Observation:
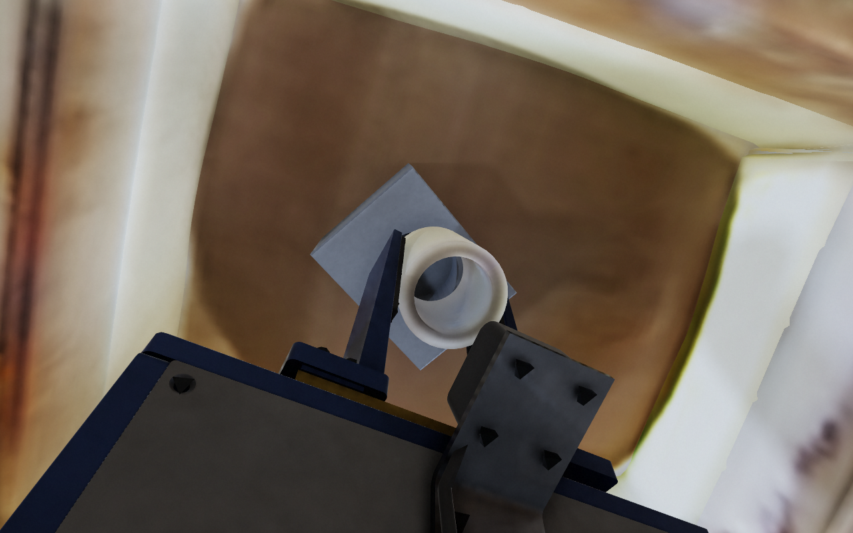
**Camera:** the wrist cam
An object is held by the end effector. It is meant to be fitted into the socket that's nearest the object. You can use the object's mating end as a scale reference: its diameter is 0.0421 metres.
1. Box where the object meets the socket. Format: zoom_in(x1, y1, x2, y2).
zoom_in(340, 210, 520, 390)
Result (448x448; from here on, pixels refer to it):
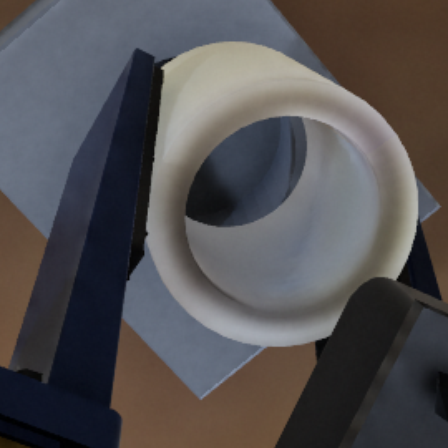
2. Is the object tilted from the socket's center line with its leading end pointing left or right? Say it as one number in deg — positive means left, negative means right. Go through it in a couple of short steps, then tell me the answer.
Leading end at (229, 150)
30 mm back along its center line: (262, 188)
If it were straight, that would be at (245, 196)
The difference has a component of 16.6 px right
At about 5.96 px/mm, that's 16.6 / 5.96 = 2.8 mm
Its back end leans asin(2.8 / 30) = 5° that way, so its leading end points left
Answer: 5
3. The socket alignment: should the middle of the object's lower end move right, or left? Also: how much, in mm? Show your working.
Leading end at (229, 150), socket at (194, 155)
Gap along the axis ≈ 22.4 mm
Pushed straight in, it lands at (219, 122)
Its miss has a component of 25.2 px right
Scale that way ≈ 4.72 px/mm
Offset = 25.2 / 4.72 = 5.3 mm
Answer: 5.3 mm left
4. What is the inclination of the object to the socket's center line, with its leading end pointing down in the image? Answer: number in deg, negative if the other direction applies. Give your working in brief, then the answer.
Leading end at (229, 150)
30 mm back along its center line: (262, 188)
If it were straight, that would be at (245, 196)
The difference has a component of 7.8 px up in the image
At about 5.74 px/mm, that's 7.8 / 5.74 = 1.4 mm
Its back end leans asin(1.4 / 30) = 3° that way, so its leading end points down in the image
Answer: 3
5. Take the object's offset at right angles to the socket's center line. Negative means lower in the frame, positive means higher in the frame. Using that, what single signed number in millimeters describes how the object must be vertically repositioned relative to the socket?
-7.0 mm
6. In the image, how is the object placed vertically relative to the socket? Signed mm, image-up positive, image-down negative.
+7.0 mm
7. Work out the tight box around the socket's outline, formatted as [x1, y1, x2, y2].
[92, 54, 295, 251]
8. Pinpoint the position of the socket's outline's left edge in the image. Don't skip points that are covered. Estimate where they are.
(92, 157)
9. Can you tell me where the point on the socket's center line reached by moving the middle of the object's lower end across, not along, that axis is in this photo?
(201, 185)
